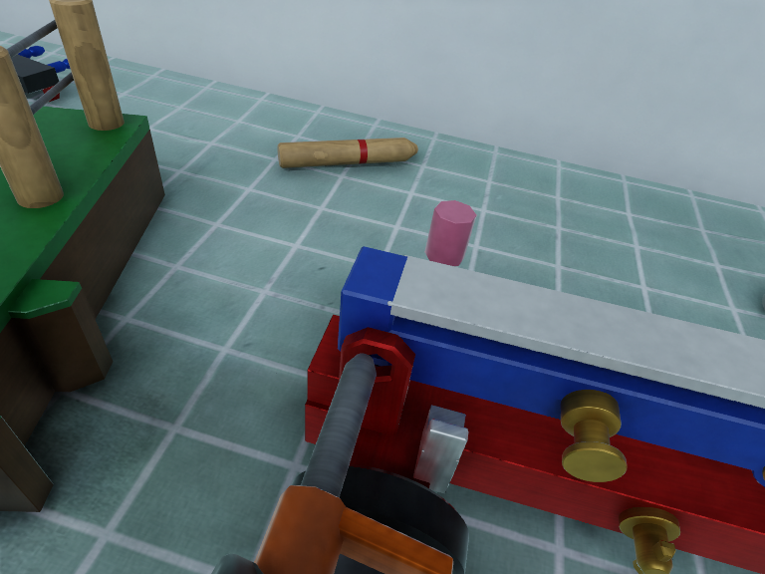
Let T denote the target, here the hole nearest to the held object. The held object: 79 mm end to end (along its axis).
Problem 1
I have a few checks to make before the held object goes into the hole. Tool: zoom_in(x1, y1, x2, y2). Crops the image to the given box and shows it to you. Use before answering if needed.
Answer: zoom_in(290, 240, 500, 450)
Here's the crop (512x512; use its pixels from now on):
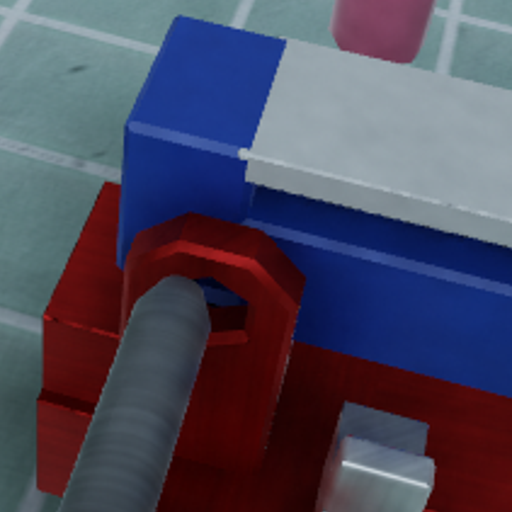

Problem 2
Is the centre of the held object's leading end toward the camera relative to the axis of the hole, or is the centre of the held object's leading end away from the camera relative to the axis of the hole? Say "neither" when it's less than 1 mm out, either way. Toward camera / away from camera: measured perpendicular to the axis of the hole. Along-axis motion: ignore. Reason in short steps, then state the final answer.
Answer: Leading end at (182, 289), hole at (205, 312)
Gap along the axis ≈ 2.6 mm
Pushed straight in, it lands at (188, 270)
Its miss has a component of 34.4 px toward the camera
Scale that way ≈ 5.95 px/mm
Offset = 34.4 / 5.95 = 5.8 mm
Final answer: Toward

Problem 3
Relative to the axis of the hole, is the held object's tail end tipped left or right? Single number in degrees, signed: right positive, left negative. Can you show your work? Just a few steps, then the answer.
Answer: Leading end at (182, 289)
20 mm back along its center line: (126, 455)
If it were straight, that would be at (122, 455)
The difference has a component of 2.9 px right
At about 11.12 px/mm, that's 2.9 / 11.12 = 0.3 mm
Its tail end leans asin(0.3 / 20) = 1° that way, so its leading end points left
Final answer: 1

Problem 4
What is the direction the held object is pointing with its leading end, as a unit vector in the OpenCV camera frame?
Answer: [0.23, -0.64, 0.74]

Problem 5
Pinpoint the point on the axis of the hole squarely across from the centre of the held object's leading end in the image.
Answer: (199, 331)
